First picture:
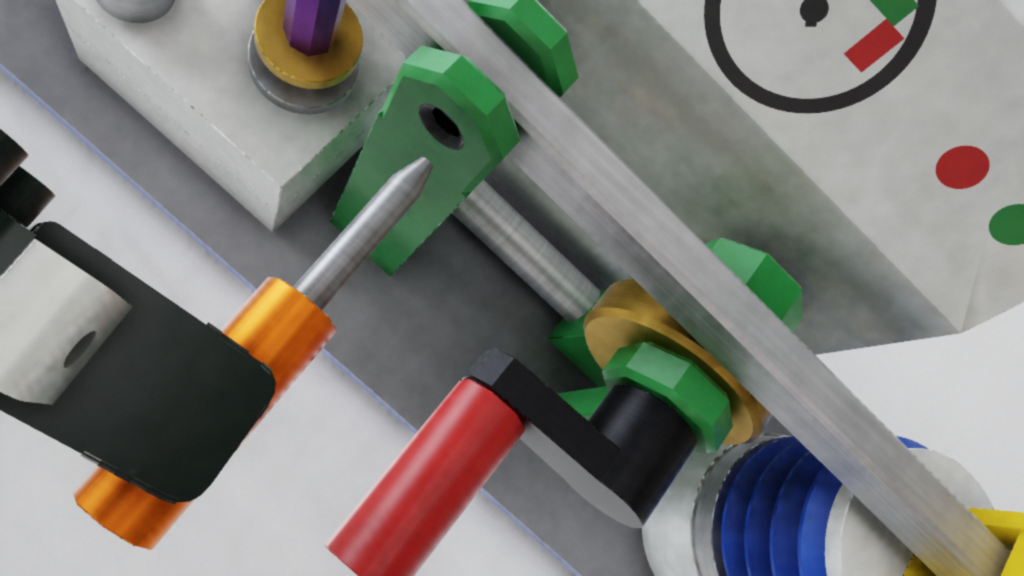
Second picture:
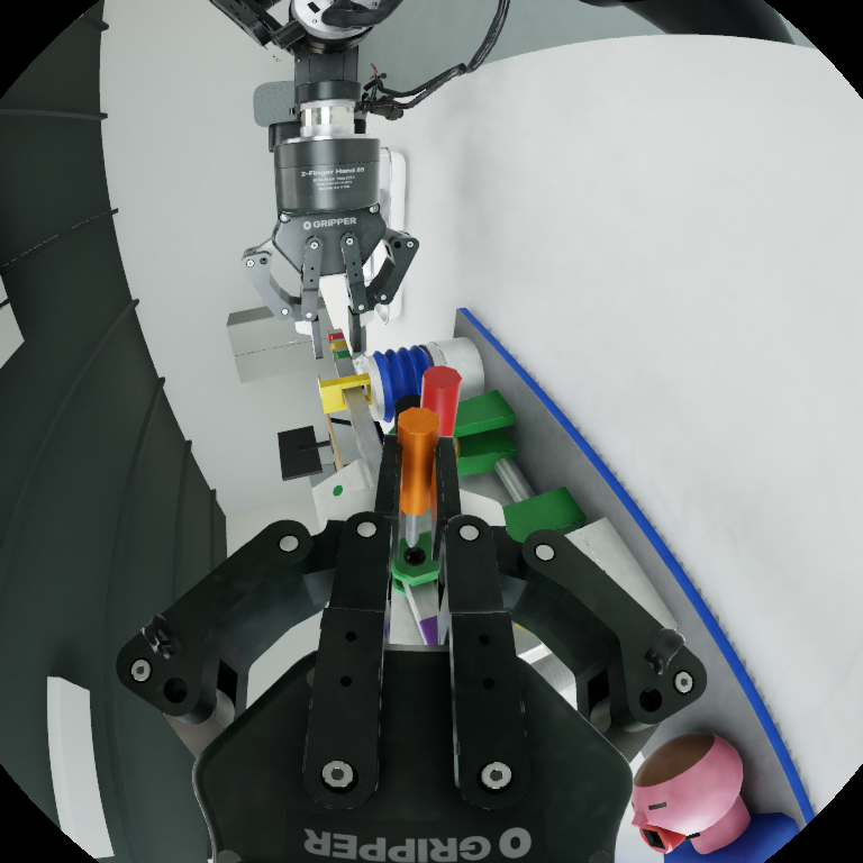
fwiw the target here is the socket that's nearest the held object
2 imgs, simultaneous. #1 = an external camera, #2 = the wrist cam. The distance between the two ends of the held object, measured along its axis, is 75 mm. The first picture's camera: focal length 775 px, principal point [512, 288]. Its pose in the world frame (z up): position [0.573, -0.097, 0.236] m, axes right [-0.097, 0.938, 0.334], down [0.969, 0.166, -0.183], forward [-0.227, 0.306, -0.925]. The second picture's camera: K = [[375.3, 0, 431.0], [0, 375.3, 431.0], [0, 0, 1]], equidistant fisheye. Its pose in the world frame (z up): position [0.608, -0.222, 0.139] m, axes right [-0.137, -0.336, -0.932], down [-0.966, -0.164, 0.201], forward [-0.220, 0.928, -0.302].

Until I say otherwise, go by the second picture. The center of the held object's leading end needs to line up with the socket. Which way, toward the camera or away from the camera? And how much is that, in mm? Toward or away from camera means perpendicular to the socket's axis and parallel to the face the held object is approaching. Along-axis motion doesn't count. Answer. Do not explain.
toward, 2.2 mm
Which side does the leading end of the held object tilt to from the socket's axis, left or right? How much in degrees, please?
right, 1°
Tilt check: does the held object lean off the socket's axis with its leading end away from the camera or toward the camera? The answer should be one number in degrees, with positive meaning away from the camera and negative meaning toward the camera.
-3
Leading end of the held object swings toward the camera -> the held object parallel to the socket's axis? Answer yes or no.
no
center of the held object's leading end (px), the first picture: [426, 162]
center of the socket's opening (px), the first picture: [441, 127]
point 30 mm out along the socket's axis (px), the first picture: [326, 241]
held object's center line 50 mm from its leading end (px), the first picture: [231, 385]
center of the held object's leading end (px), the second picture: [411, 544]
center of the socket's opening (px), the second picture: [414, 556]
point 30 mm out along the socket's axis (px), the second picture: [417, 524]
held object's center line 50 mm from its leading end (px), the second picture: [415, 473]
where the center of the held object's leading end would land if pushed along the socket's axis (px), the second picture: [411, 552]
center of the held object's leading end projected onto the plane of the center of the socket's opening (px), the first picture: [453, 136]
